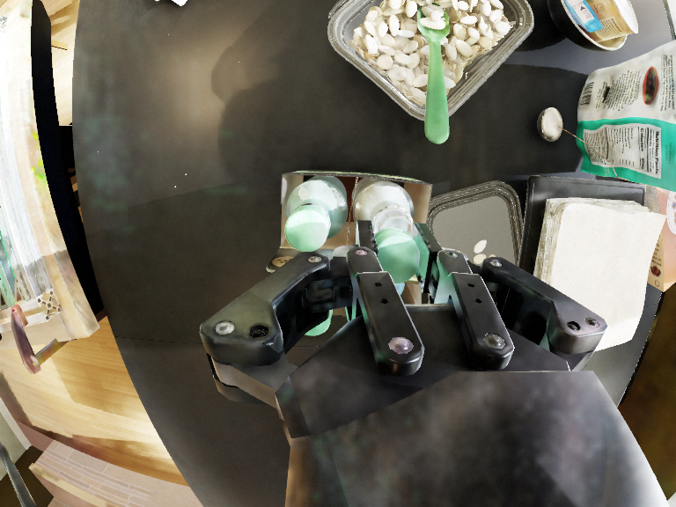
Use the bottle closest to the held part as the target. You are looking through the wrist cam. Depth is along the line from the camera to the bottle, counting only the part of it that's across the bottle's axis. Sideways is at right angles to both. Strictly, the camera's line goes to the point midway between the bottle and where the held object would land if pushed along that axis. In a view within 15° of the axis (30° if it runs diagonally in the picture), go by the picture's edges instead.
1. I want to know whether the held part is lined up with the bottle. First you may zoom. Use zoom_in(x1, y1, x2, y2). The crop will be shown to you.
zoom_in(340, 190, 440, 290)
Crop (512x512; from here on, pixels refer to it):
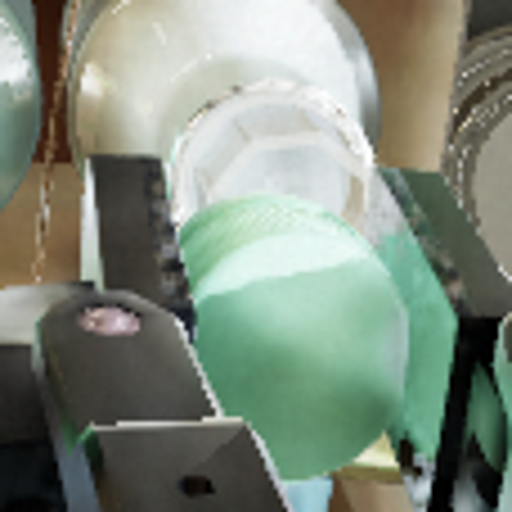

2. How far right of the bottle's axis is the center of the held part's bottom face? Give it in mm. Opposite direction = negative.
-8.0

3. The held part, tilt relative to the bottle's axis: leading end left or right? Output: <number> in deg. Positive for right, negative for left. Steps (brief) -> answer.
Leading end at (258, 309)
10 mm back along its center line: (274, 336)
If it were straight, that would be at (271, 338)
The difference has a component of 3.3 px right
At about 10.11 px/mm, that's 3.3 / 10.11 = 0.3 mm
Its back end leans asin(0.3 / 10) = 2° that way, so its leading end points left
Answer: -2

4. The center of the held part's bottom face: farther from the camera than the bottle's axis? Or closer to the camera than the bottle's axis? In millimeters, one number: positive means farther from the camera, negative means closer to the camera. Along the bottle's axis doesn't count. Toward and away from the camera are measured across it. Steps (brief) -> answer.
Leading end at (258, 309), bottle at (294, 219)
Gap along the axis ≈ 16.2 mm
Pushed straight on, it lands at (239, 267)
Its miss has a component of 15.1 px farther from the camera
Scale that way ≈ 8.47 px/mm
Offset = 15.1 / 8.47 = 1.8 mm
Answer: 1.8

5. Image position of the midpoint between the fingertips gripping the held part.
(255, 250)

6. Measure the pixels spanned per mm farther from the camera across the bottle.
8.5

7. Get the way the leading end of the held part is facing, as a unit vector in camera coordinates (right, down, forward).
[0.00, -0.28, 0.96]

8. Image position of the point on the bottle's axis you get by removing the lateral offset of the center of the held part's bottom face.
(318, 257)

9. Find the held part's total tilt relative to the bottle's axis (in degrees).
2 deg
